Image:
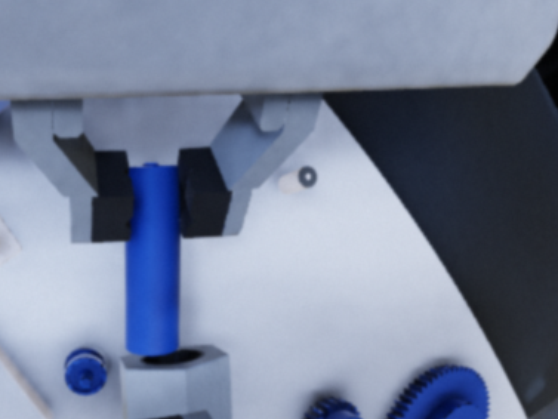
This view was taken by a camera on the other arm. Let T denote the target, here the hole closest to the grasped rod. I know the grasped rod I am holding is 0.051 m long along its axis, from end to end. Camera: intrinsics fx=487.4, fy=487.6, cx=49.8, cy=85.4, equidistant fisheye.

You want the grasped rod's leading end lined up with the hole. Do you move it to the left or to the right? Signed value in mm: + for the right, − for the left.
+5.4
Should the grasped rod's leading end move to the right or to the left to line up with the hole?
right
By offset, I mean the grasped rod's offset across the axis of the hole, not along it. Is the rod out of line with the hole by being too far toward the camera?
Yes
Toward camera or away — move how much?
4.6 mm away from the camera.
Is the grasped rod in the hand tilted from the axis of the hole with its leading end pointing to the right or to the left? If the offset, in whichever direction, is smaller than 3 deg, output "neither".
left
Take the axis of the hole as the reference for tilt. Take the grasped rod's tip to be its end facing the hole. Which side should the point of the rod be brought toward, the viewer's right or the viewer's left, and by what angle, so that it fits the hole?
The viewer's right, 4.7°
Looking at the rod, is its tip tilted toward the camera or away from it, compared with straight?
away
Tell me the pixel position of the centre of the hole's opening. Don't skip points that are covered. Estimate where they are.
(172, 356)
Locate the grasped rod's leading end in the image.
(151, 348)
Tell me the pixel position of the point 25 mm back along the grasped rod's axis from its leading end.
(152, 259)
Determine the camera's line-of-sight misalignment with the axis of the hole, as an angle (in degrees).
76.7
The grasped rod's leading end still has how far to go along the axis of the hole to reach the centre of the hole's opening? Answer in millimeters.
4.1 mm
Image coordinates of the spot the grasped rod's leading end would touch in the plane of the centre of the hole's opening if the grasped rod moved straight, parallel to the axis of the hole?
(152, 362)
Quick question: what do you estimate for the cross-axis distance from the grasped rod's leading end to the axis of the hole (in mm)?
7.1
